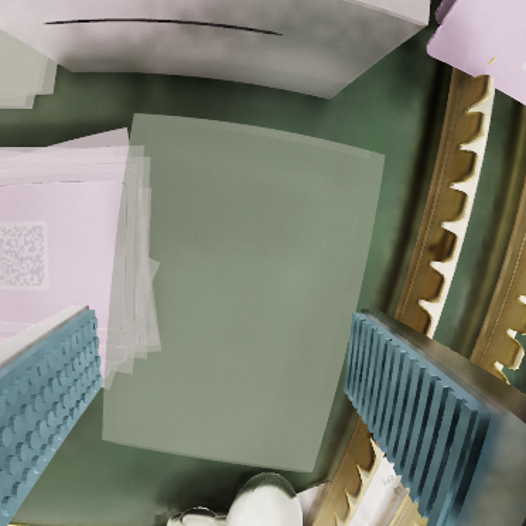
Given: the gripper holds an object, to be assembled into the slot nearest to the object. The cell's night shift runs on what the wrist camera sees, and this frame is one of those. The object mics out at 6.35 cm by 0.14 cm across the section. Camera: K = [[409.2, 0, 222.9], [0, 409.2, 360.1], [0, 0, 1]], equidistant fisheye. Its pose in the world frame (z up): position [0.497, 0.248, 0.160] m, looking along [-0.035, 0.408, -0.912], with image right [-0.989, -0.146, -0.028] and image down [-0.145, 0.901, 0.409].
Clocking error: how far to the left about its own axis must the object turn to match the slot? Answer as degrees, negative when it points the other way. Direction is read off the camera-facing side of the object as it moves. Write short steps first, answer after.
Across its leading end, its midline runs from x=134, y=113 to x=385, y=155
Matched to the slot, that would run from x=133, y=112 to x=383, y=155
So it's rolled about 2° to the left
=> -2
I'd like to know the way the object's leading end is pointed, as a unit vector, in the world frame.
[0.00, -1.00, -0.09]
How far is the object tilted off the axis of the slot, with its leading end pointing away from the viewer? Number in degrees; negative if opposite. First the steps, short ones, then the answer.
If it were straight, the object would be seen about 81° from end-on
It's seen about 76° from end-on
Its back end leans 81 - 76 = 5° toward the viewer, so its leading end points away from the viewer
=> 5
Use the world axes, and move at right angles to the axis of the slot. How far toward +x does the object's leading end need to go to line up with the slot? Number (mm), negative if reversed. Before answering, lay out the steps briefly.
Move to the right ≈ -29.8 mm, along [-0.99, 0.00, -0.11]
Move away from the viewer ≈ 2.2 mm, along [0.11, 0.00, -0.99]
x: -29.8 × -0.99 + 2.2 × 0.11 = 29.7 mm
=> 29.7
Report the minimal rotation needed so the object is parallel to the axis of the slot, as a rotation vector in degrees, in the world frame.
[-5, 0, 0]
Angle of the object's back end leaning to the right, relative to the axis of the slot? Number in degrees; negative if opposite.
-1
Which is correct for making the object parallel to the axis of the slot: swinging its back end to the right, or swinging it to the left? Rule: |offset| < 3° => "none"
none
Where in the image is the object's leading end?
x=261, y=127
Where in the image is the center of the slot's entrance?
x=155, y=20
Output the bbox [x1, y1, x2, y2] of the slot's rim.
[38, 18, 286, 35]
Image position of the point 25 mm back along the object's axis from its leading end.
x=245, y=224
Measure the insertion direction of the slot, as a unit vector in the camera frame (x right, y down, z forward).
[0.15, -0.90, -0.41]
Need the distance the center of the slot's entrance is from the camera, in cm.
11.4 cm
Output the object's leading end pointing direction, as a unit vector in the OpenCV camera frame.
[0.15, -0.93, -0.33]
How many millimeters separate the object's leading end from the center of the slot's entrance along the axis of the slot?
25.6 mm
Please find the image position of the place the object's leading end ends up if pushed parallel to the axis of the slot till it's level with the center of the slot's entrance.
x=276, y=34
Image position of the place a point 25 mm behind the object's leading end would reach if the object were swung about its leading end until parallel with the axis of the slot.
x=245, y=224
